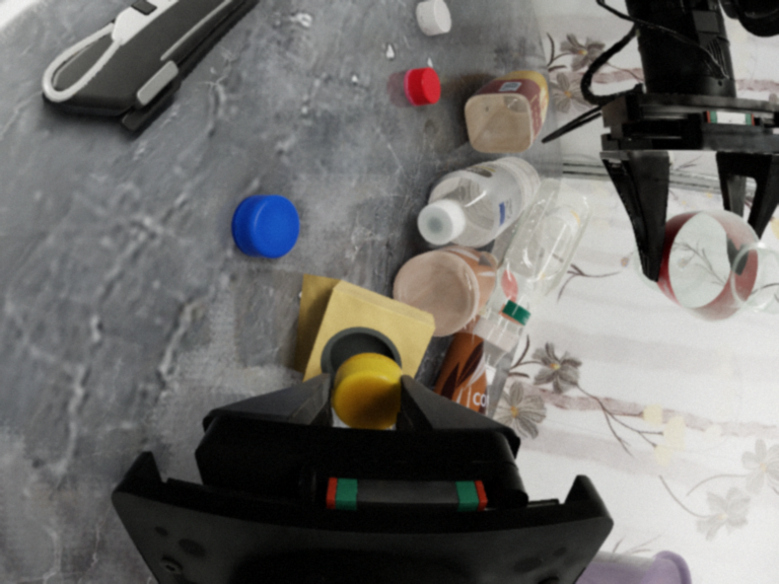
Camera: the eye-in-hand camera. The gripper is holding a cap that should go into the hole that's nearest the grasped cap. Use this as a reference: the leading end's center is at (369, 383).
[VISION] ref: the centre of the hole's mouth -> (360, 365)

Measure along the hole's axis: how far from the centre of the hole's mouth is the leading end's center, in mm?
18 mm
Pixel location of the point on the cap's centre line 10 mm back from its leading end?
(369, 396)
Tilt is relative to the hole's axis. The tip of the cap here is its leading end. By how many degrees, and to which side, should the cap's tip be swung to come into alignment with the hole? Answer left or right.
5.9 degrees, right
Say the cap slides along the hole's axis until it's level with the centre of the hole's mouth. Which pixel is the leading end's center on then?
(373, 368)
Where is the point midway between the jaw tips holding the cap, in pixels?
(368, 386)
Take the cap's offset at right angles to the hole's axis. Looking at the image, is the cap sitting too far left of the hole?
No
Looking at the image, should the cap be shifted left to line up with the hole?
Yes
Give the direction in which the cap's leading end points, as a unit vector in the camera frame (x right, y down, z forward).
[-0.03, -0.32, 0.95]
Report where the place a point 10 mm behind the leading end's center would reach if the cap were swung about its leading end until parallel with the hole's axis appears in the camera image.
(367, 393)
